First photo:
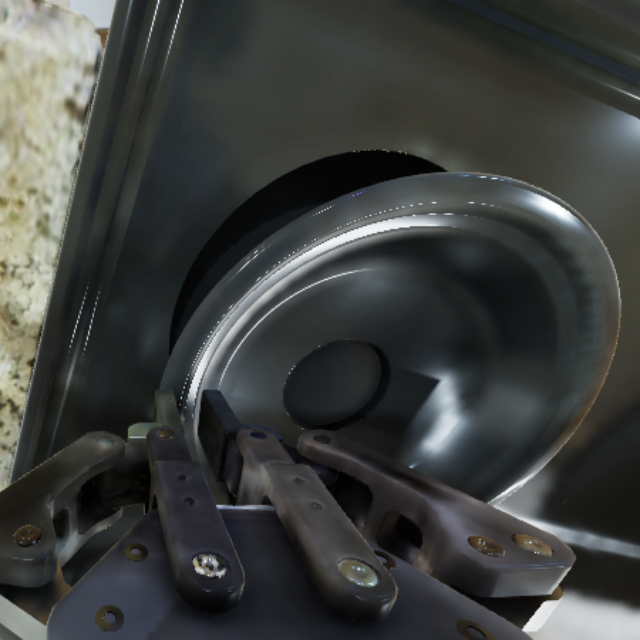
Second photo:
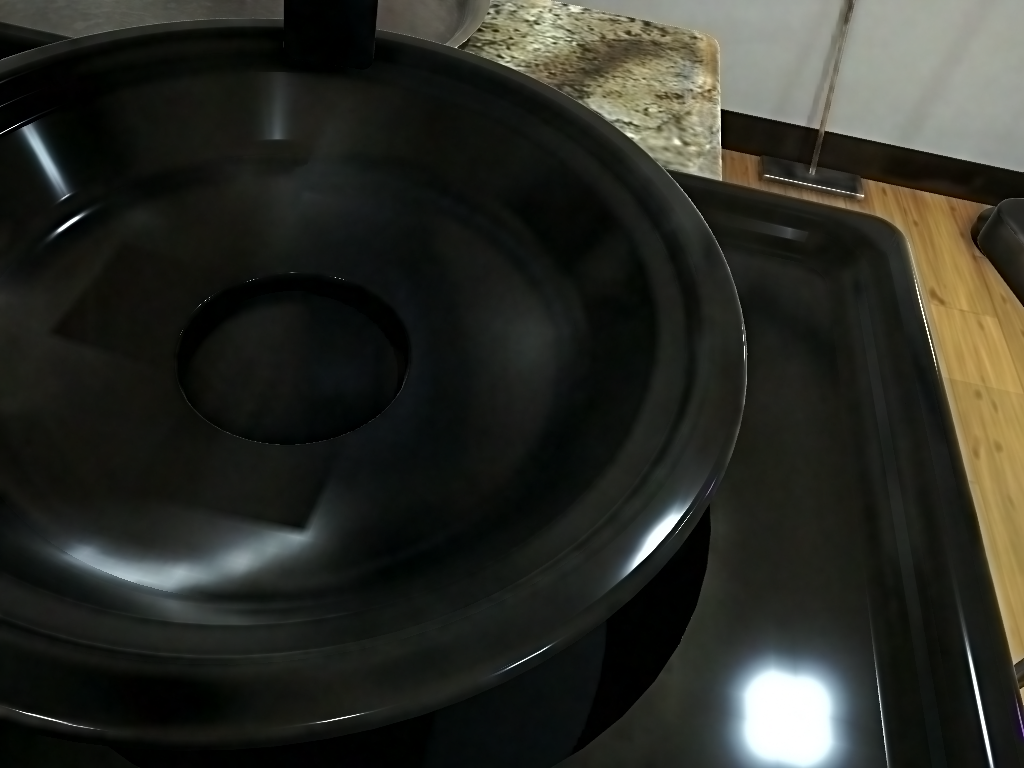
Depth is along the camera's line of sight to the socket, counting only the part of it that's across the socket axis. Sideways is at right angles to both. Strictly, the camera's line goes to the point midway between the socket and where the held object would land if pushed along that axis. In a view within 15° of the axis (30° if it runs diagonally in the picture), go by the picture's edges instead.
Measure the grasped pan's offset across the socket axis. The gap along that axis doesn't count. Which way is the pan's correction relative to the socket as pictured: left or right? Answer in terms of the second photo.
Right
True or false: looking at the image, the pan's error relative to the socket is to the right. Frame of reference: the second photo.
False
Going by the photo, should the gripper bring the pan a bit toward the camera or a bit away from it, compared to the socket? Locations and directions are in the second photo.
A bit toward the camera, 5.0 mm.
